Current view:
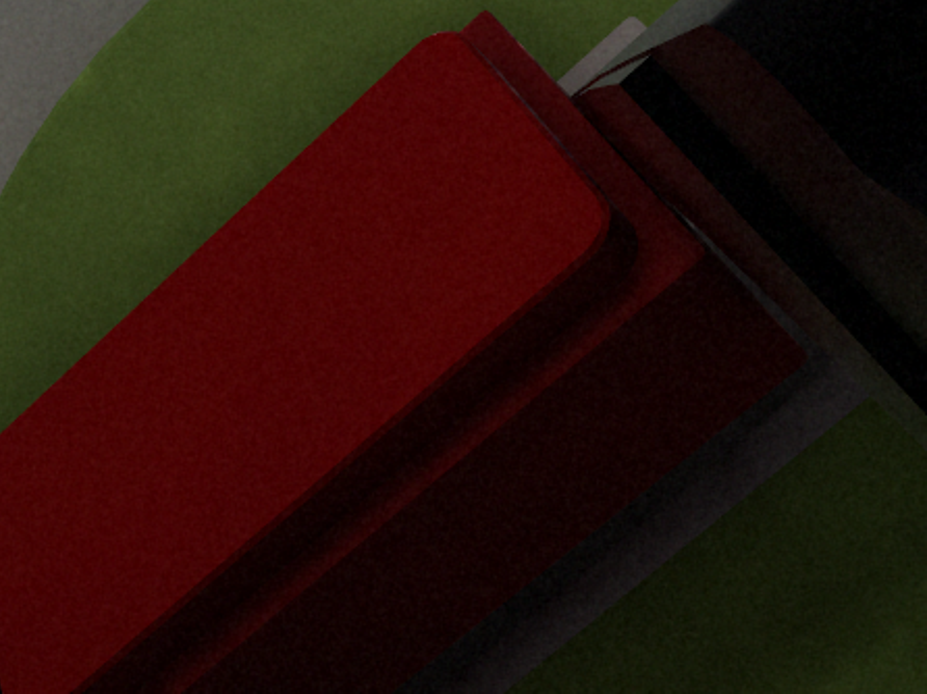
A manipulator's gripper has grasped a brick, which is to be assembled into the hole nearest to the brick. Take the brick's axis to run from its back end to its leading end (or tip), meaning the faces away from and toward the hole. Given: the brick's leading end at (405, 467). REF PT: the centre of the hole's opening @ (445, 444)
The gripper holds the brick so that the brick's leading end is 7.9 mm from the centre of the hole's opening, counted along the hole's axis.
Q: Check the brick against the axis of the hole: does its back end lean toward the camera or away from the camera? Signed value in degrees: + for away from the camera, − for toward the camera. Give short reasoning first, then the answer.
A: If it were straight, the brick would be seen about 22° from end-on
It's seen about 38° from end-on
Its back end leans 38 - 22 = 16° away from the camera, so its leading end points toward the camera
=> 16

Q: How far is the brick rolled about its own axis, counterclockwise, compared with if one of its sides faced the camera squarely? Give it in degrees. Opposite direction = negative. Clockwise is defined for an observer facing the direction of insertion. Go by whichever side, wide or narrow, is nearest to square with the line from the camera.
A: -26

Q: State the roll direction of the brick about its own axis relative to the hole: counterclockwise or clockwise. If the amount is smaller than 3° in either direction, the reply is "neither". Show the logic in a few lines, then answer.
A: Across its leading end, its midline runs from (152, 681) to (691, 226)
Matched to the hole, that would run from (155, 690) to (684, 219)
So it's rolled about 2° clockwise
=> neither

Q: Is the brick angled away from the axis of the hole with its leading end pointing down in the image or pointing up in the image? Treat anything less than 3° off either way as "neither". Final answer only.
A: Down
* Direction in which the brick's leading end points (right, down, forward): [0.61, 0.44, 0.66]
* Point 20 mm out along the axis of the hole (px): (359, 415)
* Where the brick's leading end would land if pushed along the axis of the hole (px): (437, 476)
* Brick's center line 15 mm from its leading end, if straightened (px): (334, 447)
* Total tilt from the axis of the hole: 17°
